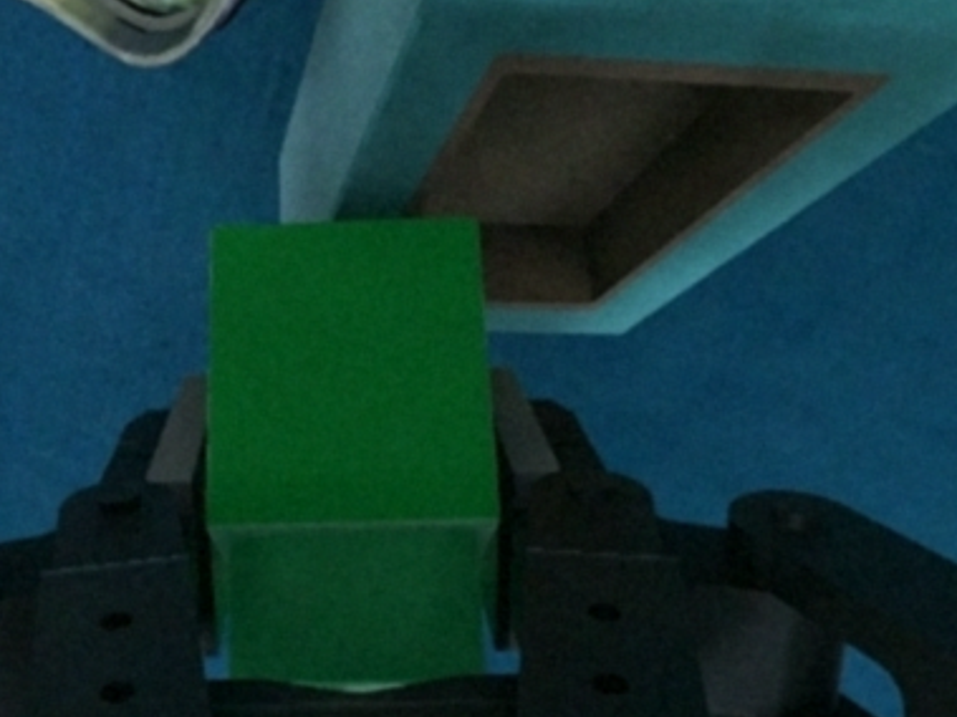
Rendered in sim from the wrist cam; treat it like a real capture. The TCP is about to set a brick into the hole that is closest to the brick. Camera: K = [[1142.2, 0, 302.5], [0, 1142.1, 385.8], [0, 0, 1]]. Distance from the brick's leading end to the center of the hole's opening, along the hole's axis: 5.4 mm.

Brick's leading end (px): (345, 323)
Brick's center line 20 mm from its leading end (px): (349, 461)

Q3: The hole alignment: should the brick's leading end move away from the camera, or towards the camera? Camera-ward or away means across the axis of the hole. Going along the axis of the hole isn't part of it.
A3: Towards

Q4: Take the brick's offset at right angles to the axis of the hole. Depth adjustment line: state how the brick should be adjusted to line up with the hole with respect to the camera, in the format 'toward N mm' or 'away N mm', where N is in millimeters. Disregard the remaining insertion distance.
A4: toward 21.1 mm
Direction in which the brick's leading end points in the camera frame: [-0.01, -0.94, 0.33]

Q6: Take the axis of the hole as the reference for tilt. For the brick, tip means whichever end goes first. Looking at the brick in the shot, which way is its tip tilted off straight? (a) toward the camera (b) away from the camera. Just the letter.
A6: b

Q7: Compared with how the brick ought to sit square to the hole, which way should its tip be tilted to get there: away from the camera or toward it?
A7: Toward it

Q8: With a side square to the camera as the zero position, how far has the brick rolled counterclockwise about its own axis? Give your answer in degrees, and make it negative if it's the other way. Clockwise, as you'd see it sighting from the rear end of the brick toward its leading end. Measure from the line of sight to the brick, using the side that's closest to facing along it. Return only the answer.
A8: 0
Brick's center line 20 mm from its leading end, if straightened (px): (349, 465)
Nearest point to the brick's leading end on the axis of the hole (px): (562, 259)

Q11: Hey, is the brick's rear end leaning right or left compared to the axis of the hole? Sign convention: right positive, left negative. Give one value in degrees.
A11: 1
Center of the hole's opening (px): (559, 216)

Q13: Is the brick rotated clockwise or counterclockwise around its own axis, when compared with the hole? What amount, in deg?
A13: 10° counterclockwise

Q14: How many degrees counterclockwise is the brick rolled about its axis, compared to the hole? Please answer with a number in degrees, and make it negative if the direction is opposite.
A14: 10
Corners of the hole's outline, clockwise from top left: (505, 71), (858, 91), (591, 304), (364, 298)
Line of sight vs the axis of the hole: 69°
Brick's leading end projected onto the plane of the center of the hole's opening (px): (344, 286)
